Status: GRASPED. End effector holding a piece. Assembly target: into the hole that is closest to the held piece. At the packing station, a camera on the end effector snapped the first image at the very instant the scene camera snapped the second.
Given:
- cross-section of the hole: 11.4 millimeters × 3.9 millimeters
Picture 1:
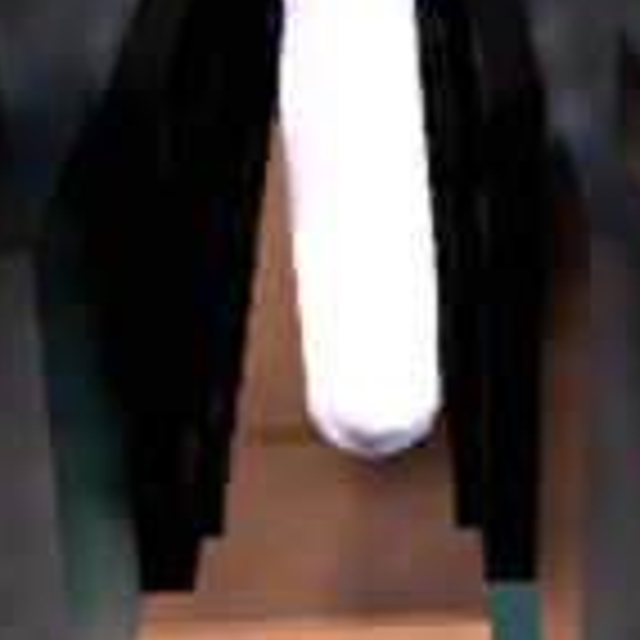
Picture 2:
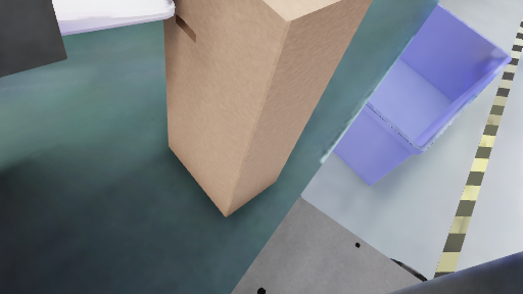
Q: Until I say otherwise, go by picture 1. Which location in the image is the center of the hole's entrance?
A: (312, 434)

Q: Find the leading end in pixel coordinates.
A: (376, 445)

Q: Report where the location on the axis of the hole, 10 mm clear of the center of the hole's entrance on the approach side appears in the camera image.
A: (305, 326)

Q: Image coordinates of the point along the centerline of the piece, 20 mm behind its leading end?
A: (363, 239)

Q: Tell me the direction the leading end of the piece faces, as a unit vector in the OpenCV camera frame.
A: [0.04, 0.84, 0.54]

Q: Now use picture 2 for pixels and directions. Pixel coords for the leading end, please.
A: (171, 3)

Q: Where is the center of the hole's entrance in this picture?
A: (185, 27)

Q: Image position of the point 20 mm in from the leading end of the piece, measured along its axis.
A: (108, 9)

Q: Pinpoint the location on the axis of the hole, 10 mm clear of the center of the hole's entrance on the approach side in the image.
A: (158, 37)

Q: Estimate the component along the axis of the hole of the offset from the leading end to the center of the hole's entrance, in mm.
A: 1.6

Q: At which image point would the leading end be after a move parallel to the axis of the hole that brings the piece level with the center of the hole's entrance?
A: (175, 2)

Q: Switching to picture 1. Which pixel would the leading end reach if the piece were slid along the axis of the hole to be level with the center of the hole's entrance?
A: (377, 462)

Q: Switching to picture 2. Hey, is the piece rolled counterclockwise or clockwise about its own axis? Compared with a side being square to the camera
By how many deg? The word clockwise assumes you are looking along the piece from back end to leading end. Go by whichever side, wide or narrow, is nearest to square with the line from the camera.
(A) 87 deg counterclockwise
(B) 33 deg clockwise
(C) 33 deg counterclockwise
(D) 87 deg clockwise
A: B

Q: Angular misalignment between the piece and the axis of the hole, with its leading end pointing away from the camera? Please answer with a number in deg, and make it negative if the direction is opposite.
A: 7

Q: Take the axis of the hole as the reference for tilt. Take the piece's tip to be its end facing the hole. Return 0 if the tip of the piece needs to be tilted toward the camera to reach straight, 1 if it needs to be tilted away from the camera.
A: 0

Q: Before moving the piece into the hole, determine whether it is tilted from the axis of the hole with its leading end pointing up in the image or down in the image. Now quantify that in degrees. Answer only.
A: 8 deg down

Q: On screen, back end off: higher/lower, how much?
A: Higher, 8°

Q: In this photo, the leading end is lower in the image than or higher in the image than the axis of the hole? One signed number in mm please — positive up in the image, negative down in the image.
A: 7.9

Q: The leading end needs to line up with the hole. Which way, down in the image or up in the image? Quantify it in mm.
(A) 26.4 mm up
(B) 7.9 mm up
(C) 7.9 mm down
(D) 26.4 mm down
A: C

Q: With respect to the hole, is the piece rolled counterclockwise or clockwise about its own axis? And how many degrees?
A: 2 deg counterclockwise

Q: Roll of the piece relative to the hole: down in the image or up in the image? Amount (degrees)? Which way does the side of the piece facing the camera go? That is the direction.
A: 2 deg up

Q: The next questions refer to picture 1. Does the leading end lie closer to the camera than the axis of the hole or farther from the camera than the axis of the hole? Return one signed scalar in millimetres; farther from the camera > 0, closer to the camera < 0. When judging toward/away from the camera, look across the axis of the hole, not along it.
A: -5.9

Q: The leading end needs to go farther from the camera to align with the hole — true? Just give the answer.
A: Yes
